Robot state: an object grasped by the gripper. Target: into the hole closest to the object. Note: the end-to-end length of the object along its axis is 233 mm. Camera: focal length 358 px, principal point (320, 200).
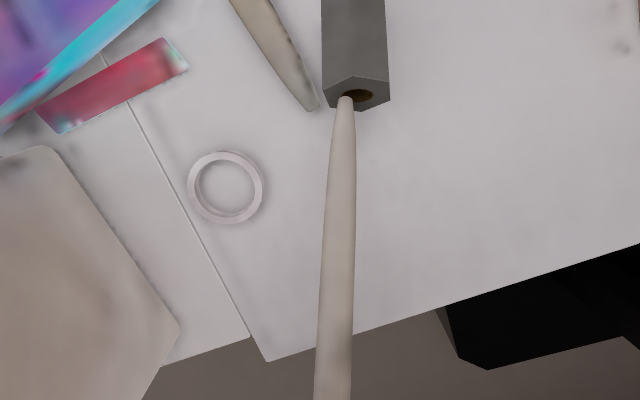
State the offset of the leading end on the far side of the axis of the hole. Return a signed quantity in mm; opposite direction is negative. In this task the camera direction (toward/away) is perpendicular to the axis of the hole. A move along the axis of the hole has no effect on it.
-1
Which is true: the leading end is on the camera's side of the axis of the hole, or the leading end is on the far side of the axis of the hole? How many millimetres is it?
1 mm to the camera's side
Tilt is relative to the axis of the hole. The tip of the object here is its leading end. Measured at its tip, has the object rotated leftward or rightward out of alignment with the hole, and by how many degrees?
Rightward, 3°
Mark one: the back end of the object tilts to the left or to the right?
left
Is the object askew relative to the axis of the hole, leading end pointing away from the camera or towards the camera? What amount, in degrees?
6° away
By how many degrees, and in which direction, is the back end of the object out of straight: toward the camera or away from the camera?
6°, toward the camera
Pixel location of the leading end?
(345, 98)
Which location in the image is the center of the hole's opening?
(357, 95)
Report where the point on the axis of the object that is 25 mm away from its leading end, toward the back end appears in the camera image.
(343, 140)
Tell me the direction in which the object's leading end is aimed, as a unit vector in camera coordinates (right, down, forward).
[0.06, -0.95, 0.32]
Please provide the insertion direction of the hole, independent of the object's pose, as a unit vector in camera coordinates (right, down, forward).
[-0.01, -0.97, 0.22]
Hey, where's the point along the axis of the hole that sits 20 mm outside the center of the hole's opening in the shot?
(358, 131)
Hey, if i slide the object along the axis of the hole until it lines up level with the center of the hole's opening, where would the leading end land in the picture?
(345, 95)
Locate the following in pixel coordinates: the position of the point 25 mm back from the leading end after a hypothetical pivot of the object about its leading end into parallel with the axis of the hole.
(346, 142)
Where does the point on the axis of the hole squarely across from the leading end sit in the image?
(357, 97)
